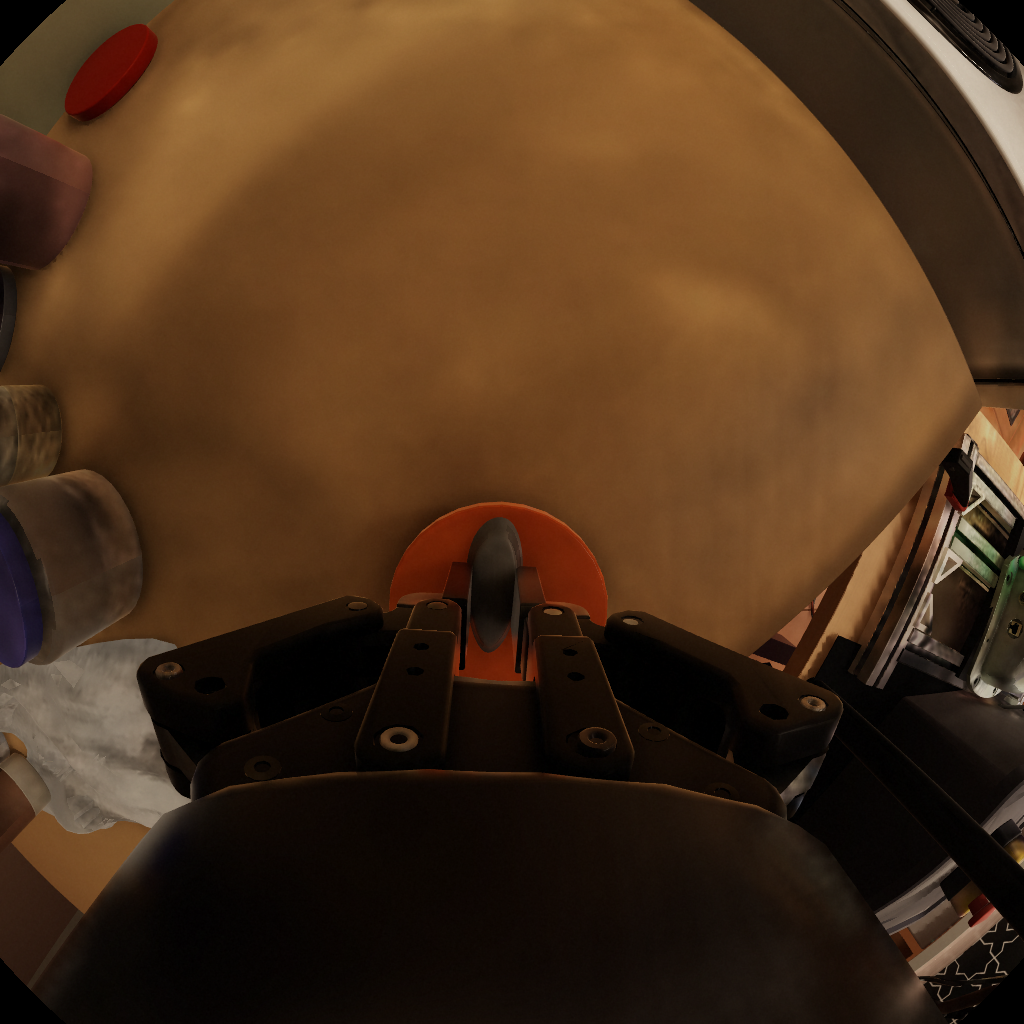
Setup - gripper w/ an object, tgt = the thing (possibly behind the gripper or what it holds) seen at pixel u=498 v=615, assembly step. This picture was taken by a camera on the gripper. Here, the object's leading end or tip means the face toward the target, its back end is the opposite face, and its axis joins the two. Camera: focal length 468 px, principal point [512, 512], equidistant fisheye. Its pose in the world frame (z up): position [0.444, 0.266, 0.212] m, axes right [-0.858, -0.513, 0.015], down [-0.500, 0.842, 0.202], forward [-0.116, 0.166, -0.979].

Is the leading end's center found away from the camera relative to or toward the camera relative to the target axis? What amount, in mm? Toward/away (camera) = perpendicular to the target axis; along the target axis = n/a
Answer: toward, 10.3 mm
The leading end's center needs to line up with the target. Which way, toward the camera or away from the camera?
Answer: away
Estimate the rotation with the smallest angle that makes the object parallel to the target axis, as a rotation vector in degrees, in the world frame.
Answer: [1, 1, 0]
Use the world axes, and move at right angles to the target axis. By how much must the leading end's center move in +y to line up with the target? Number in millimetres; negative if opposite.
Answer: 8.2
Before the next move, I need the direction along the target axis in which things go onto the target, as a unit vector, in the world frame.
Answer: [0.00, 0.00, -1.00]
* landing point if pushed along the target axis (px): [493, 588]
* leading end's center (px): [493, 588]
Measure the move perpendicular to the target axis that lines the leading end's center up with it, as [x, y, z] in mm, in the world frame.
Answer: [-6.5, 8.2, 0.0]
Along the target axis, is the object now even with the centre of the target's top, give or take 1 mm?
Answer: yes
